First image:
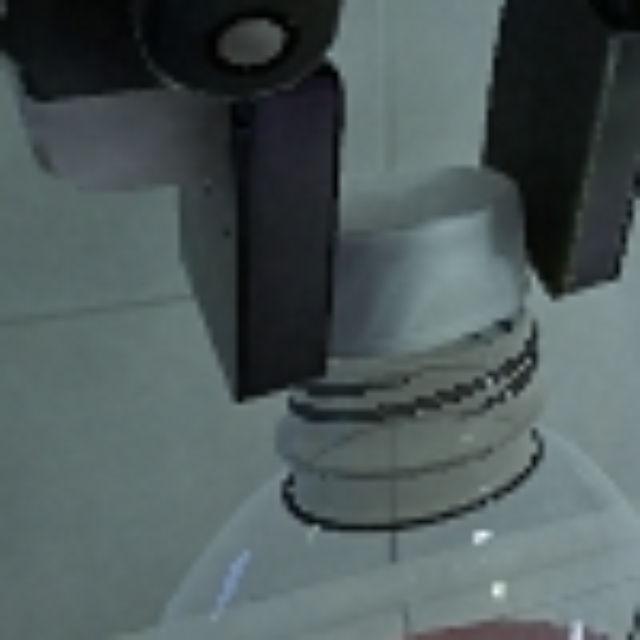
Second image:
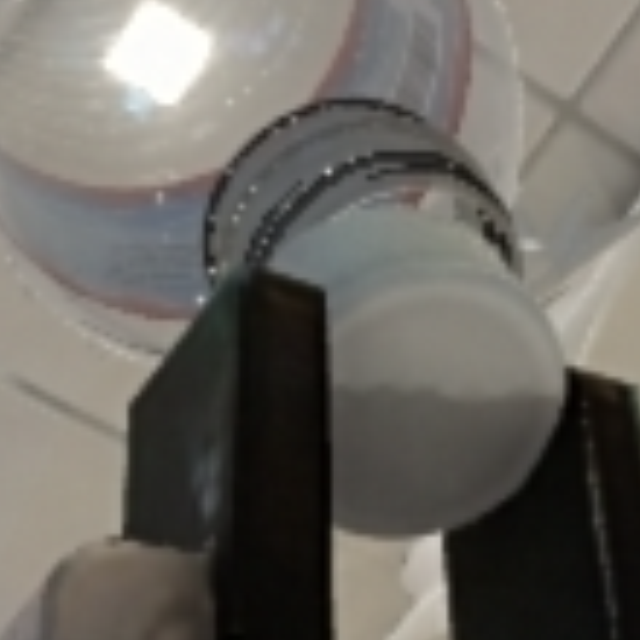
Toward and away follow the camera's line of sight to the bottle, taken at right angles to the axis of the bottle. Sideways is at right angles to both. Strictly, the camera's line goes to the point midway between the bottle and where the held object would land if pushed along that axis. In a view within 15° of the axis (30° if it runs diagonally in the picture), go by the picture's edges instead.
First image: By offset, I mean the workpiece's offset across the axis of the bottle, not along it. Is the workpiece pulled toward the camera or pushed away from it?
pulled

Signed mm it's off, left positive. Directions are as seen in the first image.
1 mm

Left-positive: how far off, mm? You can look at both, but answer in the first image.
1 mm

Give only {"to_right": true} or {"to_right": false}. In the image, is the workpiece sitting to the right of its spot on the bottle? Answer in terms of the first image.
{"to_right": false}

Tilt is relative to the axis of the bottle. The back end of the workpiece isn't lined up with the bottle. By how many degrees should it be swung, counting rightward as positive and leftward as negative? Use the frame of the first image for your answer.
+4°

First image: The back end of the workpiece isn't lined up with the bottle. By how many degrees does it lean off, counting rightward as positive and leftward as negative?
-4°
